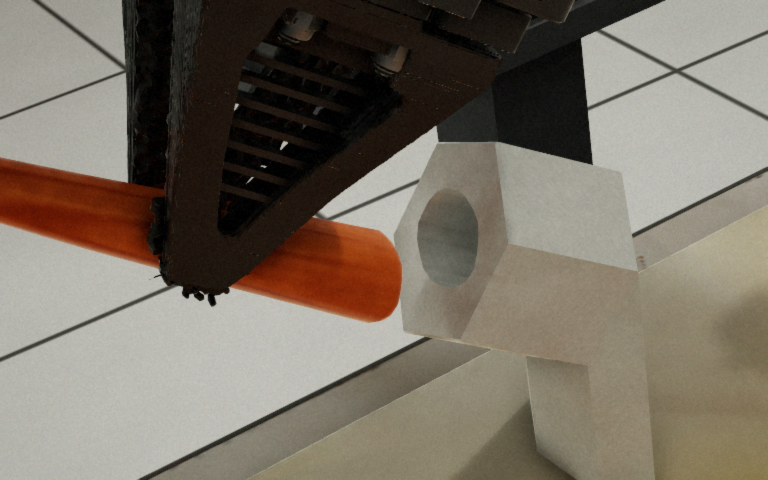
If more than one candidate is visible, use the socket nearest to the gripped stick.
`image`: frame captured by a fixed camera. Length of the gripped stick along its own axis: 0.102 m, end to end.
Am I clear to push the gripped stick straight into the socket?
No. Move the gripped stick 12.0 mm up in the image and 3.2 mm away from the camera. Then push it straight in.
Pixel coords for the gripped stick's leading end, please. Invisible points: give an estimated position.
(384, 279)
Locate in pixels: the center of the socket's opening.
(448, 238)
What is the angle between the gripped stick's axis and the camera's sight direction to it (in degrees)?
61 degrees
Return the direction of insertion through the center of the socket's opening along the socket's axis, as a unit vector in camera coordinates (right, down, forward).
[0.86, 0.18, 0.48]
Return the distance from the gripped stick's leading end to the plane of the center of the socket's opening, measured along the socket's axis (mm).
16.0 mm
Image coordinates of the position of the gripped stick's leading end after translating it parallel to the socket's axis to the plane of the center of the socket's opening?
(444, 291)
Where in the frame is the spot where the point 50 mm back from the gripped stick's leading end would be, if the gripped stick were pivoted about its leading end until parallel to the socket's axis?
(185, 239)
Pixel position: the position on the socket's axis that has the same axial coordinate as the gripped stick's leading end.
(389, 226)
